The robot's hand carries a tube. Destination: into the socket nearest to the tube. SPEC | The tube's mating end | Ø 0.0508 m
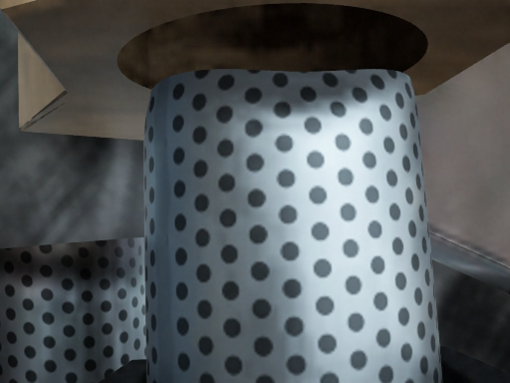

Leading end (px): [277, 99]

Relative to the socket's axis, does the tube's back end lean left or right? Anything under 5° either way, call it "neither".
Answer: neither

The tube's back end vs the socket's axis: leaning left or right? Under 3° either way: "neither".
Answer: neither
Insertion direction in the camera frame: [-0.04, -1.00, 0.08]

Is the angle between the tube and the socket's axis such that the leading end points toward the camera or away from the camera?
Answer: Away
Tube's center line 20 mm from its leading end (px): [283, 205]
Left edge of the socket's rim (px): [123, 74]
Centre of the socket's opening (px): [271, 65]
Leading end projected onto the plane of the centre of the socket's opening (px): [276, 75]
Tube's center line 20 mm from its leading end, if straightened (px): [282, 205]
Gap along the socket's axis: 5 mm
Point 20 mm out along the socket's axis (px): [276, 177]

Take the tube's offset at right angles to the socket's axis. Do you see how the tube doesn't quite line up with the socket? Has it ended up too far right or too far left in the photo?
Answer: It's ended up too far right.

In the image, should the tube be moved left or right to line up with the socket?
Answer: Left

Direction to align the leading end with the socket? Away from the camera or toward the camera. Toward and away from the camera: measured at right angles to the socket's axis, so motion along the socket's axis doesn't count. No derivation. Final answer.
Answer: Toward

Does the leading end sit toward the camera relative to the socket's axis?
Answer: No
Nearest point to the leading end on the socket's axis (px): [272, 90]
